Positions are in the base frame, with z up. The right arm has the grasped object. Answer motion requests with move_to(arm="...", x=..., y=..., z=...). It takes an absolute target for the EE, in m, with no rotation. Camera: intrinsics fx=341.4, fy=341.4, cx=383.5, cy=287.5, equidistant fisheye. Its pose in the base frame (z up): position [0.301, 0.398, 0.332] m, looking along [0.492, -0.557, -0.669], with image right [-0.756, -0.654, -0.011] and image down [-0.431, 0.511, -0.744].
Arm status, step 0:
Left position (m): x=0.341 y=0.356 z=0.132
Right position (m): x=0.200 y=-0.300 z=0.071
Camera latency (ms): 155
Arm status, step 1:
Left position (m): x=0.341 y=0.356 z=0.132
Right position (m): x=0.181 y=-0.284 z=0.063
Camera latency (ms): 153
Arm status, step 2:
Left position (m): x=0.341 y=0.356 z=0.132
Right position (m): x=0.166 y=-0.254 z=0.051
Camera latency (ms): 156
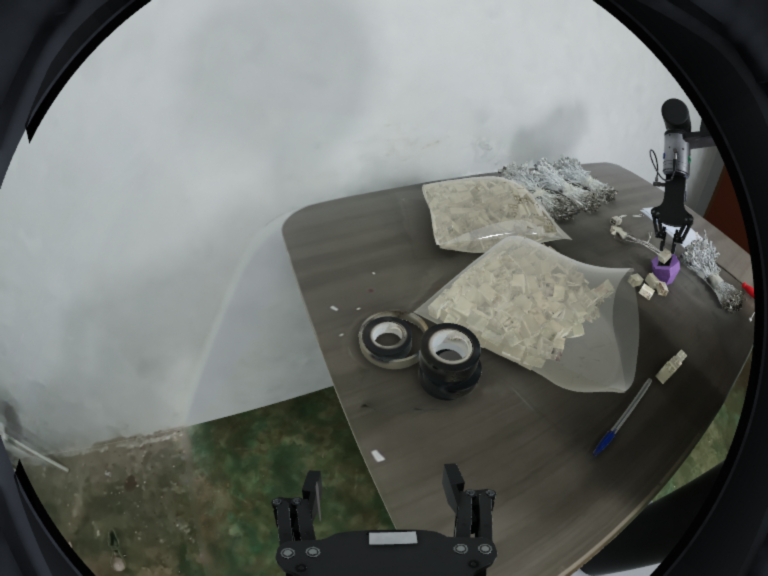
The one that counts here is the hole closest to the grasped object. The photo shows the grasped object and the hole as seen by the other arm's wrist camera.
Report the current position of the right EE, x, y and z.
x=0.166 y=-0.254 z=0.051
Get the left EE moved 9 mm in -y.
move_to(arm="left", x=0.341, y=0.347, z=0.132)
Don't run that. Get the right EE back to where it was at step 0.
move_to(arm="right", x=0.200, y=-0.300, z=0.071)
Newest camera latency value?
156 ms
